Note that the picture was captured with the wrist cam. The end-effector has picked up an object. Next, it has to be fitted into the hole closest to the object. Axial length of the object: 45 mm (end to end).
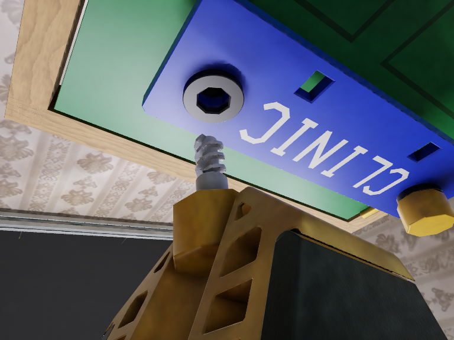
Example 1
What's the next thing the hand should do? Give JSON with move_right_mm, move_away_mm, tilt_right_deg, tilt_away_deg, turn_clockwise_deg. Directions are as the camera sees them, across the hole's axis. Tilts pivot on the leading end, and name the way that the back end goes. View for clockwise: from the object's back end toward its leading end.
{"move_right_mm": 2.1, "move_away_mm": -1.9, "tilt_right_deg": -3, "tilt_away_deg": -2, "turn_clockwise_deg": 0}
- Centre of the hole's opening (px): [213, 101]
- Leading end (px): [208, 140]
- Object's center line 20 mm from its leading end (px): [212, 187]
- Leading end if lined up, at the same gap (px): [214, 137]
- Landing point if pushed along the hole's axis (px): [208, 104]
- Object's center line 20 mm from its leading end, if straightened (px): [208, 186]
